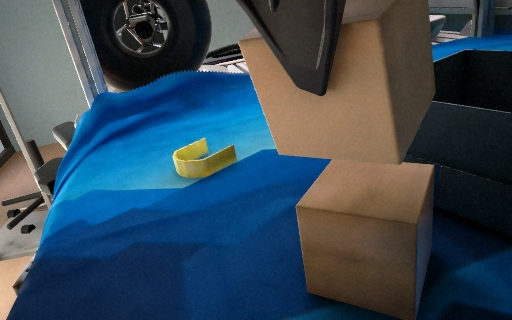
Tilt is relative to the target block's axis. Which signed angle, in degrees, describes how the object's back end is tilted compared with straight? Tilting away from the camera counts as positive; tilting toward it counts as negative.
-10°

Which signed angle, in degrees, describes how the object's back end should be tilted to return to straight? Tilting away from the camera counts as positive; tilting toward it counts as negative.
+10°

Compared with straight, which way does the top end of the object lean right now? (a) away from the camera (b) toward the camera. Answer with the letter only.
b

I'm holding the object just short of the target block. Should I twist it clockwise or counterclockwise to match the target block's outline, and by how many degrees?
Counterclockwise, 6 degrees.

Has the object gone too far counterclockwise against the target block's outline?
No

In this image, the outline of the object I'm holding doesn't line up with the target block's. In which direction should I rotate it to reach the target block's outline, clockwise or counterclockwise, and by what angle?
Counterclockwise, 6°.

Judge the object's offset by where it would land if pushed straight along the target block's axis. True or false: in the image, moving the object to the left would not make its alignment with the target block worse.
False

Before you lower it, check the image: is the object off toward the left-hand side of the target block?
Yes

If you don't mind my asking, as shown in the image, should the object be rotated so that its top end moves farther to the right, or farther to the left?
Its top end should move 8° farther to the right.

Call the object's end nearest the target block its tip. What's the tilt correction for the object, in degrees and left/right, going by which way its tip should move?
8° left
